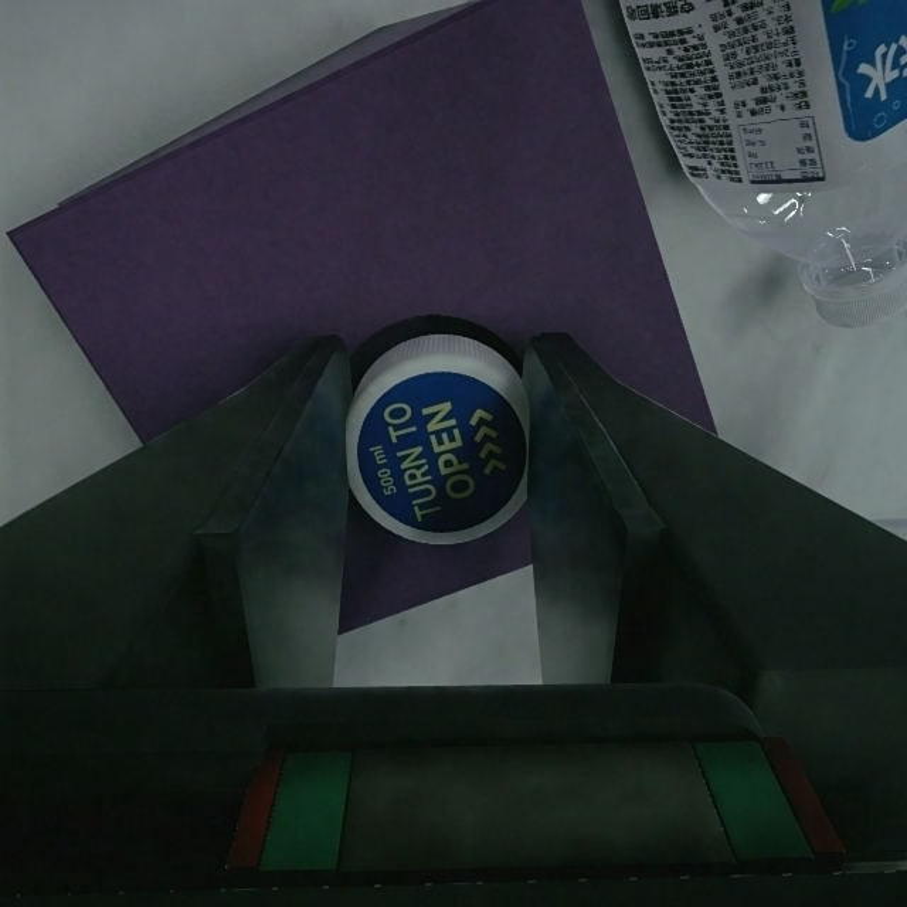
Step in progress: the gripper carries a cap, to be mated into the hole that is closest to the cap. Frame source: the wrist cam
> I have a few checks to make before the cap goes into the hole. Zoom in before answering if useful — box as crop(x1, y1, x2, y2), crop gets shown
crop(250, 250, 620, 620)
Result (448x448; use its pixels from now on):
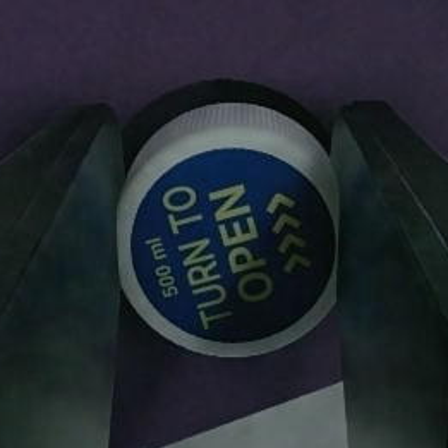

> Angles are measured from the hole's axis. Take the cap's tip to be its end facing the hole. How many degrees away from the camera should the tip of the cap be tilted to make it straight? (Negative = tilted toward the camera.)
-6.4°

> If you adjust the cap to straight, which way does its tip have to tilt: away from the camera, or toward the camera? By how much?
Toward the camera, 6.4 degrees

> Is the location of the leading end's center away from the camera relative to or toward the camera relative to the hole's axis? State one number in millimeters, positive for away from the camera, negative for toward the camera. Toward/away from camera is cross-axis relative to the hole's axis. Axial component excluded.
0.2
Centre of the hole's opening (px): [224, 200]
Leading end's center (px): [232, 212]
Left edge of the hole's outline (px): [101, 198]
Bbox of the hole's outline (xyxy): [102, 80, 346, 308]
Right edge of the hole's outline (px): [347, 202]
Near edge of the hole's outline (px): [226, 79]
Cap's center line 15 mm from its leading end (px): [233, 246]
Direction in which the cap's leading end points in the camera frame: [-0.02, -0.31, 0.95]
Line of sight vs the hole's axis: 21.5°
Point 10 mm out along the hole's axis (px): [223, 228]
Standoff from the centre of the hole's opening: 4.1 mm
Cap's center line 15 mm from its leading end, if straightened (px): [232, 259]
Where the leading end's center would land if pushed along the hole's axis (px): [232, 201]
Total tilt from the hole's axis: 6.4°
